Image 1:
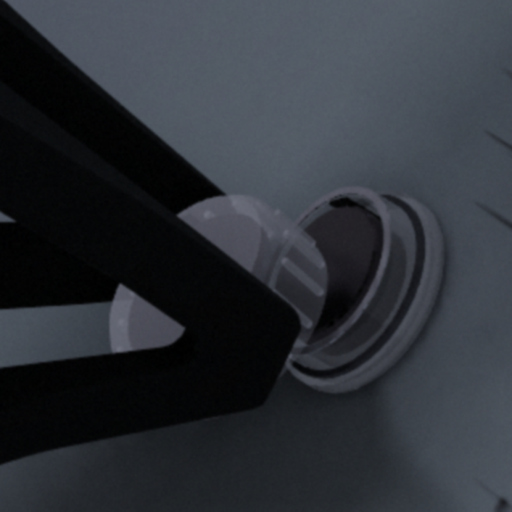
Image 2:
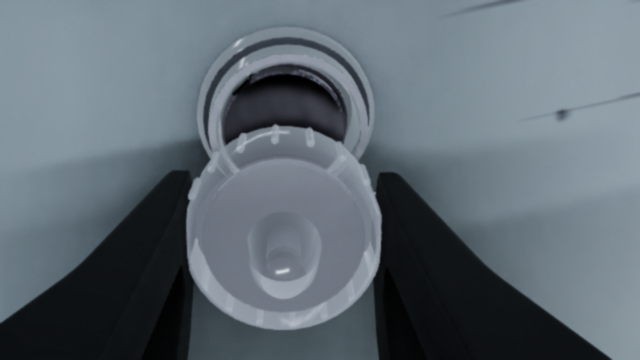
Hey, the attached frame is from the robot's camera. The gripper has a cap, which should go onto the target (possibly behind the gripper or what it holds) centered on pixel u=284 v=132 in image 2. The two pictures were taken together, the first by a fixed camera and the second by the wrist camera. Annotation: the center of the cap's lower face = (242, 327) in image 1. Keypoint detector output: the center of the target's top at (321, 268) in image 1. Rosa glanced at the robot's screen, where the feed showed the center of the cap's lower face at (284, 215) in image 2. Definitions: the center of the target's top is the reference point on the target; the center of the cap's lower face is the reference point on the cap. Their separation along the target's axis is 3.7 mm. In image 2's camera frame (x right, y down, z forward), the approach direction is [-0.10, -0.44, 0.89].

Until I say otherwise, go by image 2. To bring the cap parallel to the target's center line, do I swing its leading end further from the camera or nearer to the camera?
nearer
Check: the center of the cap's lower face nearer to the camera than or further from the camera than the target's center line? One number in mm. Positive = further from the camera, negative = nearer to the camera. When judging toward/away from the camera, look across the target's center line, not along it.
12.9
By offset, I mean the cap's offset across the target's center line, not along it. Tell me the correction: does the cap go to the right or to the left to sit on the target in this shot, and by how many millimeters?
To the right, 1.8 millimeters
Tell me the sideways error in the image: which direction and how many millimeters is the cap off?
Left, 1.8 mm
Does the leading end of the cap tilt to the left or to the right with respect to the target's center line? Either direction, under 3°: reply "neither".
neither
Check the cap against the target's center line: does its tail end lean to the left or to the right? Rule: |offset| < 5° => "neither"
neither
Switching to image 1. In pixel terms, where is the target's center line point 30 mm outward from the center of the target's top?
(161, 174)
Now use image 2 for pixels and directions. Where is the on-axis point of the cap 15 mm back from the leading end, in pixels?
(283, 252)
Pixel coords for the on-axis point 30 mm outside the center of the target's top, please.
(298, 227)
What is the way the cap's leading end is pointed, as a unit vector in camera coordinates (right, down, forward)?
[-0.05, -0.30, 0.95]
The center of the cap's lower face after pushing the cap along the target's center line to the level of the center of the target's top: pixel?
(282, 204)
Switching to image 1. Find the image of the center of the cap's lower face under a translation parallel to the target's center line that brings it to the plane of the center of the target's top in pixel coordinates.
(262, 338)
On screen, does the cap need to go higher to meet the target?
Yes
